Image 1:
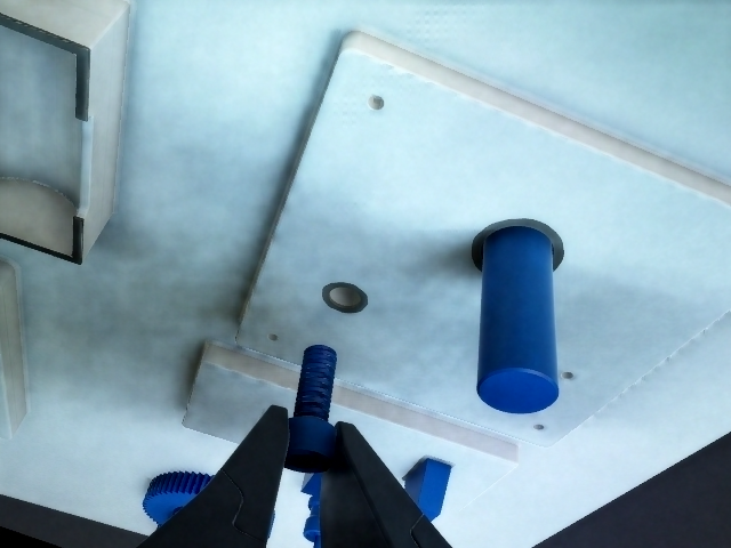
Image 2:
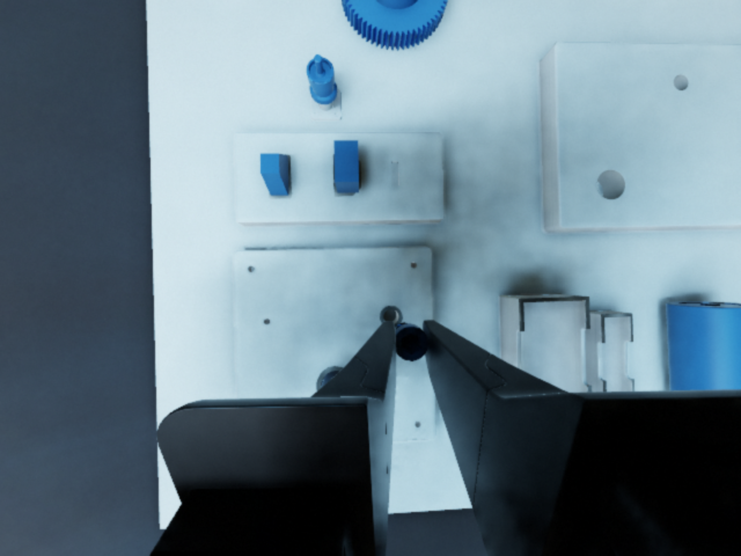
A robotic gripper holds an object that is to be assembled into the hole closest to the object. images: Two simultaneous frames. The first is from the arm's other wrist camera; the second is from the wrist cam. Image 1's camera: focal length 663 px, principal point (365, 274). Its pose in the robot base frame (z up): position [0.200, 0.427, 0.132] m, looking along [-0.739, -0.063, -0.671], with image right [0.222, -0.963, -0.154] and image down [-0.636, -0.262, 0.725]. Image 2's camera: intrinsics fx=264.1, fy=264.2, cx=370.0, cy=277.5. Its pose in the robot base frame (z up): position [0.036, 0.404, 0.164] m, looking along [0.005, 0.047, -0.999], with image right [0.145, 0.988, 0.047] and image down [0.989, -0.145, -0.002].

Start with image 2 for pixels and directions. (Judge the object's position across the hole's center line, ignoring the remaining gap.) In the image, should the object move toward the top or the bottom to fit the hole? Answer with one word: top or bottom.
top
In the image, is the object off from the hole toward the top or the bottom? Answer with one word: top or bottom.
bottom
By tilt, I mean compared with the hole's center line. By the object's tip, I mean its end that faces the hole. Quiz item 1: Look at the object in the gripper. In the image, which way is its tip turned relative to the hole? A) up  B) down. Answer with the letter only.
B
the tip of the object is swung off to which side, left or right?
right
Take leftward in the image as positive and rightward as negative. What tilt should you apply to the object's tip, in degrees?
5°
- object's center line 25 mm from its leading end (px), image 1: (305, 448)
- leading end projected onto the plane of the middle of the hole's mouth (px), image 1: (337, 286)
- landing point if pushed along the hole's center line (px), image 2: (397, 323)
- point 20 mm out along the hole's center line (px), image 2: (396, 323)
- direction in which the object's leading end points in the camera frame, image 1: [0.09, -0.77, 0.63]
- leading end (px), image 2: (404, 331)
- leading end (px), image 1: (320, 353)
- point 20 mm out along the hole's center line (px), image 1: (331, 356)
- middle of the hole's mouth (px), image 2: (391, 317)
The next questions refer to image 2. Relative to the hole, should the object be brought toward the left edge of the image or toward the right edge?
It should be brought toward the left edge.
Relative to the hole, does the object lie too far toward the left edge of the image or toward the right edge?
It lies too far toward the right edge.
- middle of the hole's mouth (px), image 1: (344, 297)
